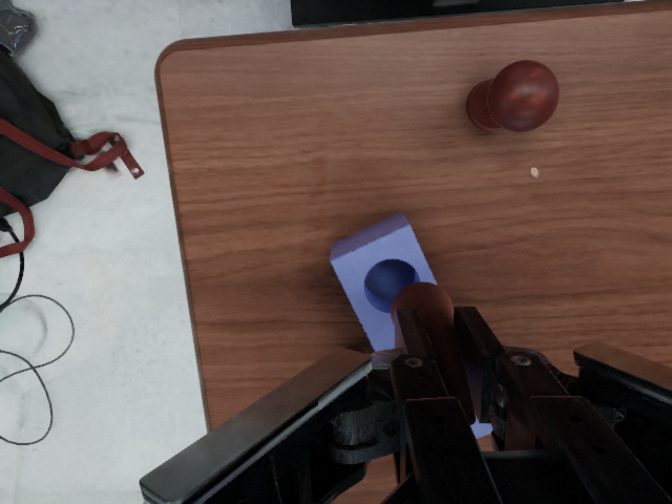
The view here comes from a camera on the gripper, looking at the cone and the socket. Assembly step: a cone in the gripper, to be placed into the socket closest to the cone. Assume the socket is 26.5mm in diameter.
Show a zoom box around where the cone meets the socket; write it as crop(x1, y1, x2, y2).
crop(330, 200, 600, 470)
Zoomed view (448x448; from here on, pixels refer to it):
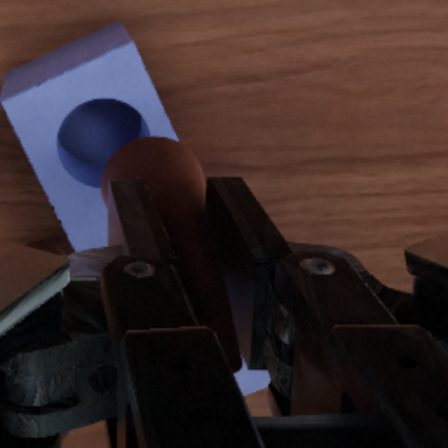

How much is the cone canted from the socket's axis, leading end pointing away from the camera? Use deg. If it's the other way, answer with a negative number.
-1

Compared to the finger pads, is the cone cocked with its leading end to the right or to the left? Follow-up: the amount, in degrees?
0°
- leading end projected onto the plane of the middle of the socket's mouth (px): (135, 145)
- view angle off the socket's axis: 18°
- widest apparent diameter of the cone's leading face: 104 px
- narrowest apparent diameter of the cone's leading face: 96 px
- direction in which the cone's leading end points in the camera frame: [0.01, -0.24, 0.97]
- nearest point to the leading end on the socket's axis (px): (114, 182)
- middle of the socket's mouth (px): (103, 143)
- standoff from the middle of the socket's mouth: 32.0 mm
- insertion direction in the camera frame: [0.03, -0.23, 0.97]
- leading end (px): (152, 185)

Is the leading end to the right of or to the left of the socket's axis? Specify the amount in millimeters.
right, 8.3 mm

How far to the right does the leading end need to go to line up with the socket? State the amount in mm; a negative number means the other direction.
-8.3

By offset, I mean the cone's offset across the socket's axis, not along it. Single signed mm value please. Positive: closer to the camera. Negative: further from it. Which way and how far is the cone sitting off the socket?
-3.6

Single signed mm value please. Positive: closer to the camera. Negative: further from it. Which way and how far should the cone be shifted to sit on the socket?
3.6
